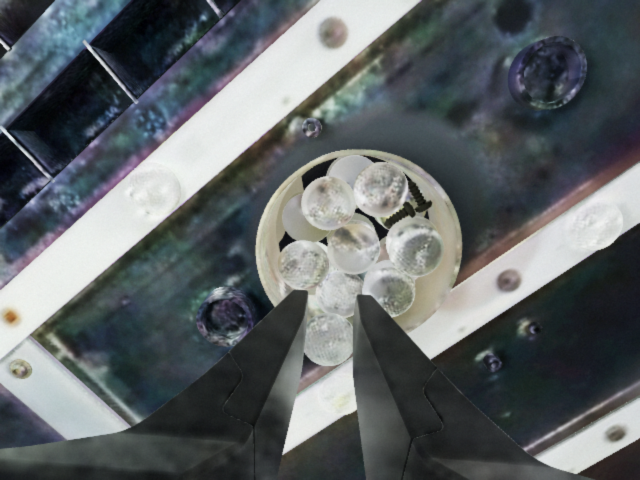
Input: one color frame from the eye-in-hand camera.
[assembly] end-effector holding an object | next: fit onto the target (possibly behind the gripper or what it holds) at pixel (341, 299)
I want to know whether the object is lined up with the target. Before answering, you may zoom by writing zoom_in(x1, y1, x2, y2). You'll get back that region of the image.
zoom_in(280, 260, 410, 390)
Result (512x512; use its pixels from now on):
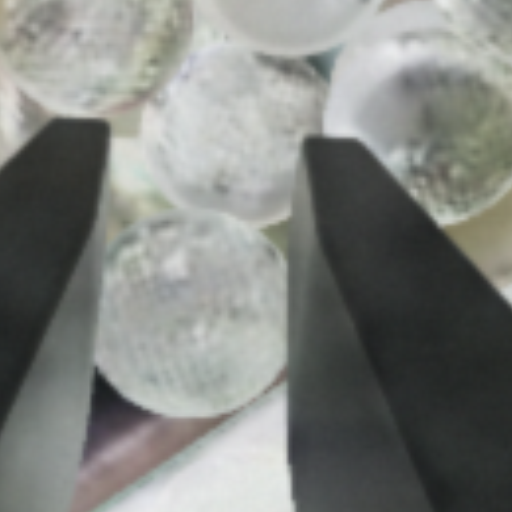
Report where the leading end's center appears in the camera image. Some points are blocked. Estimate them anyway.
(190, 307)
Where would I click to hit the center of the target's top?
(243, 154)
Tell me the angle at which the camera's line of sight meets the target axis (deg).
25.0
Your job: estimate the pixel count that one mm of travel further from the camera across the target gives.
12.1
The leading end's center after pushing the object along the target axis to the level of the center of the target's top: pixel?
(188, 252)
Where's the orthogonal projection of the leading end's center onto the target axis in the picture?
(248, 203)
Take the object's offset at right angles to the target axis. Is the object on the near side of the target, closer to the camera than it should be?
No
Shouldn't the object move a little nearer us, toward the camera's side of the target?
Yes
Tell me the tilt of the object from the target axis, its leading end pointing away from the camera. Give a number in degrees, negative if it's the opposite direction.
+6.6
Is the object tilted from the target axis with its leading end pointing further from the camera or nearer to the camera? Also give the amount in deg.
6.6° further
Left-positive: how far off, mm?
4.7 mm
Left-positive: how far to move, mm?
-4.7 mm
